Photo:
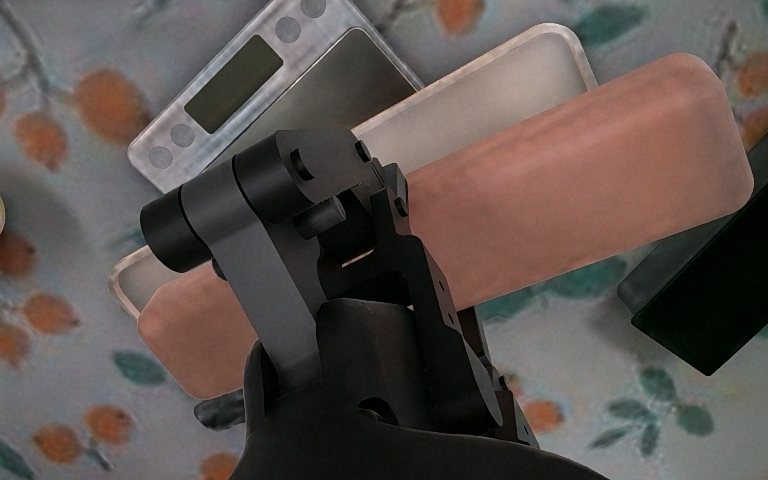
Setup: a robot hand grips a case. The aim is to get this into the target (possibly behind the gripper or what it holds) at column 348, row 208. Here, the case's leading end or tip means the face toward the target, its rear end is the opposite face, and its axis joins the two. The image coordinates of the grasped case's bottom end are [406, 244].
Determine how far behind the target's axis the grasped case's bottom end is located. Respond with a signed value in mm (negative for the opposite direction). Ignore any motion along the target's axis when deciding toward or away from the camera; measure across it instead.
-0.2
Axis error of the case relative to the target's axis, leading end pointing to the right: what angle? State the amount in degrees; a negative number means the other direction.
11
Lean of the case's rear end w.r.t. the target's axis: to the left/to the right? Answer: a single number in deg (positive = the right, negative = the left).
-11
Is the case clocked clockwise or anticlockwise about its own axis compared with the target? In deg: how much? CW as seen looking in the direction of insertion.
0 degrees
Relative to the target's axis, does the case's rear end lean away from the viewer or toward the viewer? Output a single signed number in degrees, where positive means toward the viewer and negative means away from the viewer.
-5
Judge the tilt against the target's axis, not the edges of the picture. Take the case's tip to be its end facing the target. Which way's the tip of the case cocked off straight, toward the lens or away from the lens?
Toward
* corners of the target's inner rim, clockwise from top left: [103, 279], [562, 21], [608, 132], [172, 361]
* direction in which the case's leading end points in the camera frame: [0.15, -0.48, 0.86]
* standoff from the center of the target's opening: 39.7 mm
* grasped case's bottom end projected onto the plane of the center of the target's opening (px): [398, 203]
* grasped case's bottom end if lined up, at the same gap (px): [347, 249]
